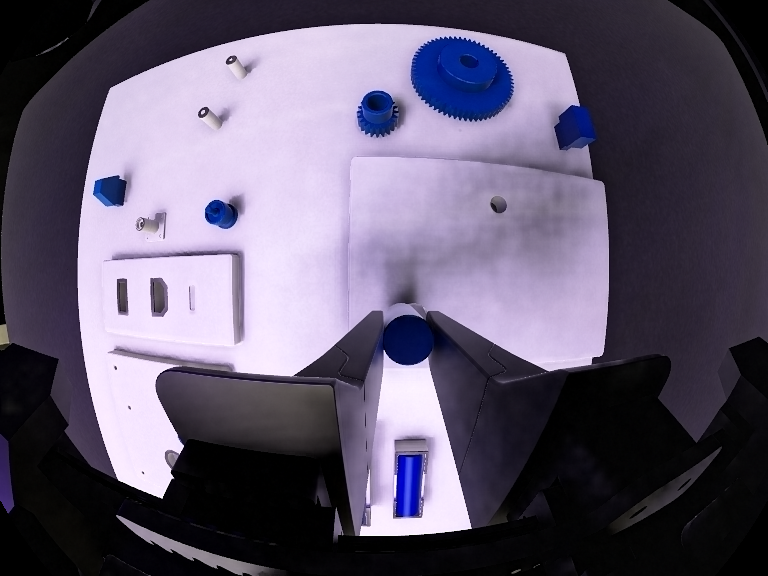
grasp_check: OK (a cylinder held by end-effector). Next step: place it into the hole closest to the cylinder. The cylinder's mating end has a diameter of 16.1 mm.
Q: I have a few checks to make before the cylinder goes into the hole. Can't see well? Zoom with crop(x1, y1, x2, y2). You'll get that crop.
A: crop(360, 270, 460, 370)
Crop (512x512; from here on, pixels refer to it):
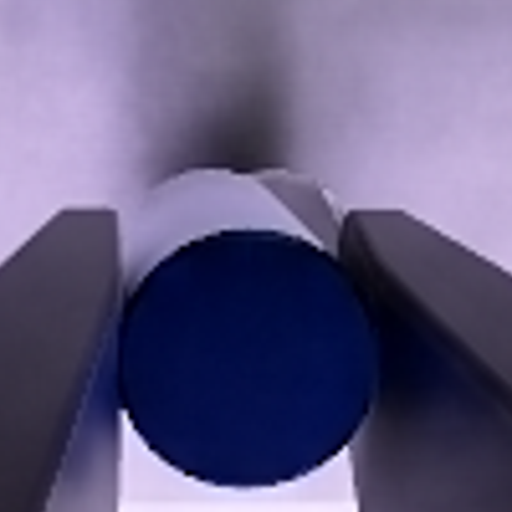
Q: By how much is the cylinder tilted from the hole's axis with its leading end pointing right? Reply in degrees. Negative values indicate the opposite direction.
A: +1
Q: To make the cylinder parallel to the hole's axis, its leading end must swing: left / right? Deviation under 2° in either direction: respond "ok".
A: ok
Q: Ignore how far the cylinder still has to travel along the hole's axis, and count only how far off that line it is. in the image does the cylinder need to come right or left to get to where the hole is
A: right
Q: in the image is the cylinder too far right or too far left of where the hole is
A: too far left
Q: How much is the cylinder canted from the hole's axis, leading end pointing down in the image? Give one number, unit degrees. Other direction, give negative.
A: +1
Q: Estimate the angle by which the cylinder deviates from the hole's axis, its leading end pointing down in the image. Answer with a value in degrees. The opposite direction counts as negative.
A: +1
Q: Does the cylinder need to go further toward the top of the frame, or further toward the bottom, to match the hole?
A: Further toward the bottom
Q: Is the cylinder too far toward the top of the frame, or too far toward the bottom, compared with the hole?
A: Too far toward the top
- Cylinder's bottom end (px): (209, 256)
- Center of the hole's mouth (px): (269, 260)
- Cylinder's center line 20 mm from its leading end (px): (222, 289)
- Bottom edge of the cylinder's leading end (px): (208, 343)
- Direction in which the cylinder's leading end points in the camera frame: [0.01, -0.02, 1.00]
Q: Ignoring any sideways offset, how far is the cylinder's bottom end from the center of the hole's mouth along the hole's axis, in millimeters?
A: Unclear when looking along the axis: about 0 to 12 mm. A side view would help.
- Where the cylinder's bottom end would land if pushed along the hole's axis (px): (207, 251)
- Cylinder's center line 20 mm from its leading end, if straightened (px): (225, 294)
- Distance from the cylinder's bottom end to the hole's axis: 6 mm
